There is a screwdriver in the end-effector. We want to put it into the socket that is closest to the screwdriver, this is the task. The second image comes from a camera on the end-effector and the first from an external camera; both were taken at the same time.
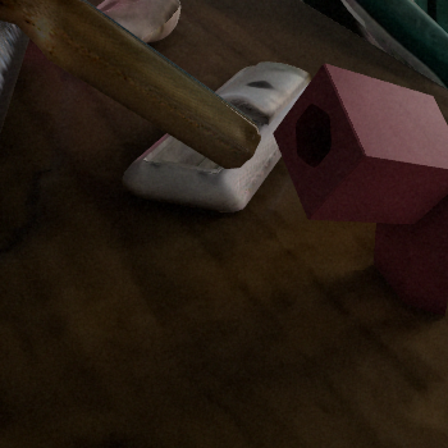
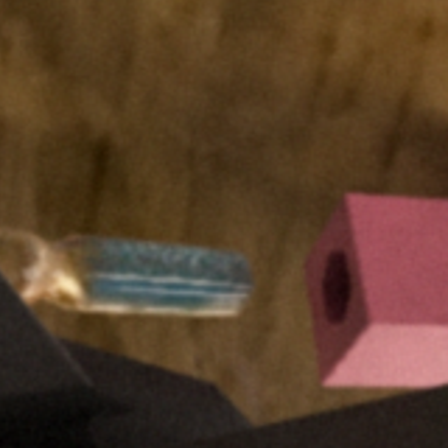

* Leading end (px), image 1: (249, 150)
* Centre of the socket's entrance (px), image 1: (312, 135)
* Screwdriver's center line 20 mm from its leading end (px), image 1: (164, 94)
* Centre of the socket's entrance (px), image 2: (336, 287)
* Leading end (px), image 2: (240, 283)
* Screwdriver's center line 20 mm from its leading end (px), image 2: (159, 277)
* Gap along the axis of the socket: 18 mm
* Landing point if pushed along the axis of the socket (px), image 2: (325, 287)
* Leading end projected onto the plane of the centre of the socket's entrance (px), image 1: (314, 160)

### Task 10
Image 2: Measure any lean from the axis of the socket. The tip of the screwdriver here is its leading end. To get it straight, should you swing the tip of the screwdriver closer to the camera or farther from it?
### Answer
closer

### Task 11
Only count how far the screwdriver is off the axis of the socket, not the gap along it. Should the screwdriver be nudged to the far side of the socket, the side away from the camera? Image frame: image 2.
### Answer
No

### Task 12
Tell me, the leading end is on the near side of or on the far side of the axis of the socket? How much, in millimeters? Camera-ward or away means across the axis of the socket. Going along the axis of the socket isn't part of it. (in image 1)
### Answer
2 mm to the near side

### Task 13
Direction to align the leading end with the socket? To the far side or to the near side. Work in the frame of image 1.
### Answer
Far side
